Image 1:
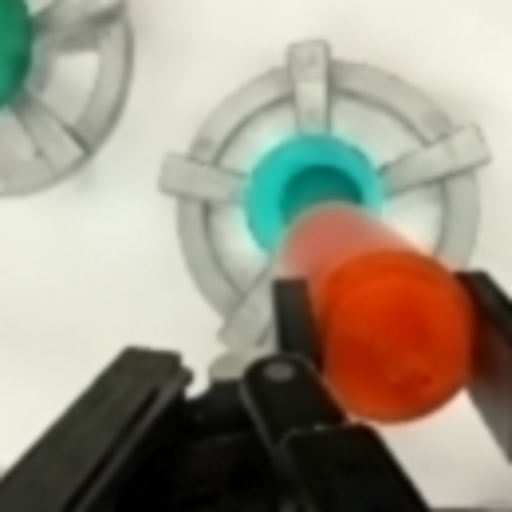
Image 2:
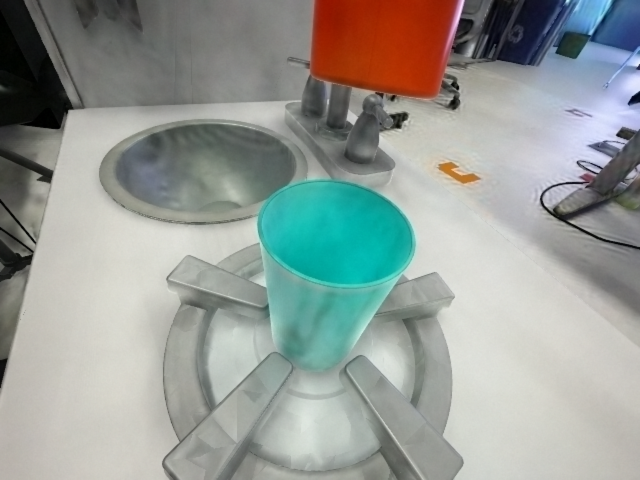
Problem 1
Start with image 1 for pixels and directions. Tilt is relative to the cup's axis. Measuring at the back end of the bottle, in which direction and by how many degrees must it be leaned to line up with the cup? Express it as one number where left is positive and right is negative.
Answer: +7°

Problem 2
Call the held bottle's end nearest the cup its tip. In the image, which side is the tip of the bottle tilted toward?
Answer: Left

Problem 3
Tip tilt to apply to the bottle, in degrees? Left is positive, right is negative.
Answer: -7°

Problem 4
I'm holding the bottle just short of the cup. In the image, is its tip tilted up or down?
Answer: Up

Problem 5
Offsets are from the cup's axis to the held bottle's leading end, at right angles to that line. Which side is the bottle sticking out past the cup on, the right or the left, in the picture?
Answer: right

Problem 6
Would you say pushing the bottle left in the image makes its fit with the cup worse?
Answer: No

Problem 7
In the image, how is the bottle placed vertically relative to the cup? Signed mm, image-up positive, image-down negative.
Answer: -18 mm

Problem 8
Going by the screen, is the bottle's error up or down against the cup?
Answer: The error is down on the screen.
